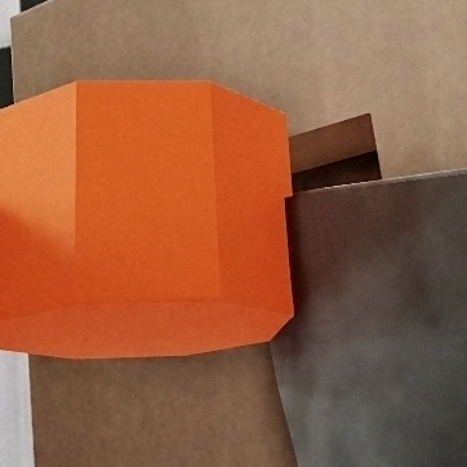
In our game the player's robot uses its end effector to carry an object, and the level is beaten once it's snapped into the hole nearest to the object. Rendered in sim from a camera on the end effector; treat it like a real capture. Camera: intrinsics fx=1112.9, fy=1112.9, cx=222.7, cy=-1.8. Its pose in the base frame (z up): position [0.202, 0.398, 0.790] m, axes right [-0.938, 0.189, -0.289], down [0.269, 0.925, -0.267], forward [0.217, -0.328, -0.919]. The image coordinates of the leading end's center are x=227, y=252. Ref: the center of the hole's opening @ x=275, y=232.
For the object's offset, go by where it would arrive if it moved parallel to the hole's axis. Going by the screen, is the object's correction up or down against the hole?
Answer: The correction is up on the screen.

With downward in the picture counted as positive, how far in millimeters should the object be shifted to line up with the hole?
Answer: -2.6 mm

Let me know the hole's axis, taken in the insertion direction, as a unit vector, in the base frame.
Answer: [-0.37, 0.06, -0.93]

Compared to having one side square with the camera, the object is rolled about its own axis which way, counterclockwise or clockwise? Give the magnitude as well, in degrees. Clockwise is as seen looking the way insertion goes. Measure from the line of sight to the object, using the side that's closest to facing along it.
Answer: counterclockwise, 21°

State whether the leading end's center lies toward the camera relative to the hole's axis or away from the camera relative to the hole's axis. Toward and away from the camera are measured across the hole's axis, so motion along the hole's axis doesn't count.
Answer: toward

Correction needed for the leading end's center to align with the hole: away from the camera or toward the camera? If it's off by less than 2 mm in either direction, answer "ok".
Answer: ok

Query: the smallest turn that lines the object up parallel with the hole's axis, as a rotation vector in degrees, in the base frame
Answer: [-6, 2, 3]

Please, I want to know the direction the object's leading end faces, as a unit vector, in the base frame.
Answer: [-0.33, 0.18, -0.93]

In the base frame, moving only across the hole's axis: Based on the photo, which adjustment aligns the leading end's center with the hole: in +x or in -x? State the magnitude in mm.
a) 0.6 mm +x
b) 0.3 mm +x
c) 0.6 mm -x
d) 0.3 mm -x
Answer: a

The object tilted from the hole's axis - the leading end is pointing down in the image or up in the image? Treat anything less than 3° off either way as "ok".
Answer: down

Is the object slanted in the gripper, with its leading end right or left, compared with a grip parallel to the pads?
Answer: right
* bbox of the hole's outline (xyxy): [169, 112, 403, 344]
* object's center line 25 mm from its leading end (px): x=61, y=210
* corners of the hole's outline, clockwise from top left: x=169, y=173, x=370, y=112, x=403, y=304, x=187, y=344
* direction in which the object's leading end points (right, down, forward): [0.61, 0.32, 0.72]
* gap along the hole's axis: 10.5 mm
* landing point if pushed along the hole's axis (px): x=284, y=256
